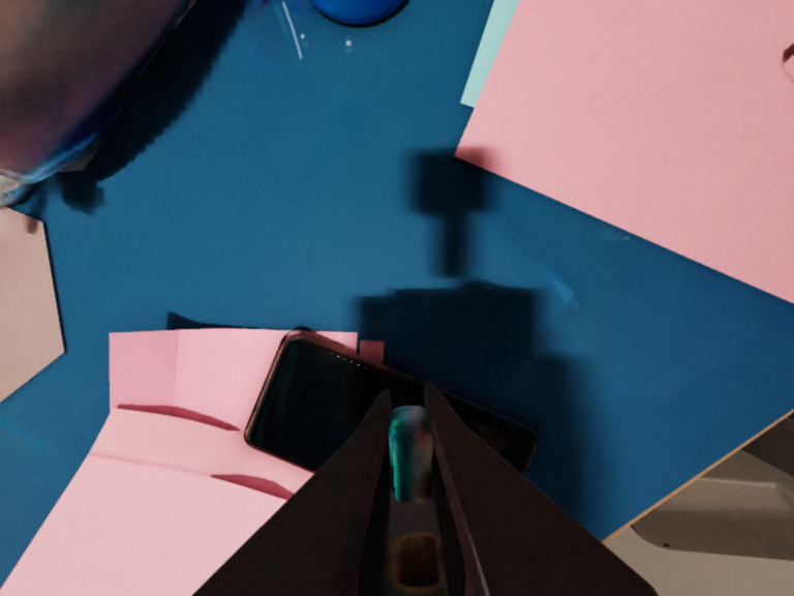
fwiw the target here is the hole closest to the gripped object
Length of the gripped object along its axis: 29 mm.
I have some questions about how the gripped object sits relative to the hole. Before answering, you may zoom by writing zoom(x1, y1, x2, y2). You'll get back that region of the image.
zoom(330, 336, 590, 596)
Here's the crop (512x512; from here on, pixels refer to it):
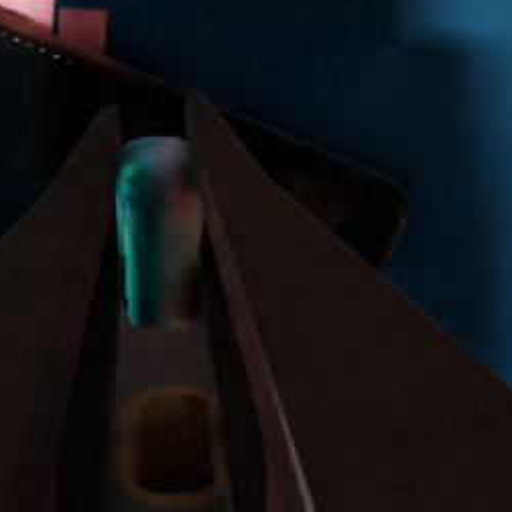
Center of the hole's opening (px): (173, 439)
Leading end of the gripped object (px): (163, 305)
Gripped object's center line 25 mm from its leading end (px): (159, 169)
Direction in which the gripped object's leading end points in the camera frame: [0.04, 0.99, 0.10]
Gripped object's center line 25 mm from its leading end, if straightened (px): (151, 168)
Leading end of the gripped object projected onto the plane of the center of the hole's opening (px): (174, 418)

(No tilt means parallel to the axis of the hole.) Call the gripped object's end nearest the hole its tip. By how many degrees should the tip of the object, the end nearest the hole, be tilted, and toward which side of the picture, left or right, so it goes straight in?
3° to the right

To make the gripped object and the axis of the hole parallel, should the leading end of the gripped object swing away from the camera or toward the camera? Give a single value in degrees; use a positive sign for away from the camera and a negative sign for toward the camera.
-1

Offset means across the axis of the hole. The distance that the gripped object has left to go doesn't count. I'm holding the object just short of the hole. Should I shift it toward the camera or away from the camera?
I should shift it toward the camera.

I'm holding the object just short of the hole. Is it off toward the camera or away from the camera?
It's off away from the camera.
